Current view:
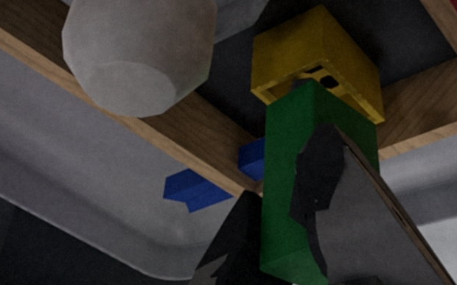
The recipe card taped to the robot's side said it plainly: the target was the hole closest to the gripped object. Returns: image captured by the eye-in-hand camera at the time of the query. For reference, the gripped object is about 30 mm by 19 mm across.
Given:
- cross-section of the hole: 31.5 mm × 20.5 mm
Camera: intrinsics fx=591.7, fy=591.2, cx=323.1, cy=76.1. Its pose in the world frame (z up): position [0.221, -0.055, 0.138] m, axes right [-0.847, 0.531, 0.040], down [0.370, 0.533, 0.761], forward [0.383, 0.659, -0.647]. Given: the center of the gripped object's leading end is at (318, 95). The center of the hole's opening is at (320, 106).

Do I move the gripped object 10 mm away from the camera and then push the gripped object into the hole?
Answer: Not yet. Turn the gripped object 8.6° clockwise, as seen from its back end. Then make that move, and guide it straight in.

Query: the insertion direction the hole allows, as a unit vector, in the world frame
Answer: [0.00, 0.00, -1.00]

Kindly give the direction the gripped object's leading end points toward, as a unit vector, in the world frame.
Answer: [-0.02, 0.00, -1.00]

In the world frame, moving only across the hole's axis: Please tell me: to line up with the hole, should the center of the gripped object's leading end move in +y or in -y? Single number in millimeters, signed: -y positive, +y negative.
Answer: -9

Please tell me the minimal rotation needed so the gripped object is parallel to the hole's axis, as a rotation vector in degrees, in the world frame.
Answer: [0, -1, 0]

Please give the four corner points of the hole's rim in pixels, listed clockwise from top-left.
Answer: (261, 92), (322, 65), (375, 119), (318, 141)

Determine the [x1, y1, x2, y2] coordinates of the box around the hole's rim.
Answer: [261, 65, 375, 141]

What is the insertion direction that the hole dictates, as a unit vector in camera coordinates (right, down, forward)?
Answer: [-0.04, -0.76, 0.65]

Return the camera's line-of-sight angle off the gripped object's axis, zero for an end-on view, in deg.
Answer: 51.9

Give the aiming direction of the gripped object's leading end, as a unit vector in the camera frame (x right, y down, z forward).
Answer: [-0.03, -0.77, 0.64]

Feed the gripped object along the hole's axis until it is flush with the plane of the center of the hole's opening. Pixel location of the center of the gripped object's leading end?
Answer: (318, 87)
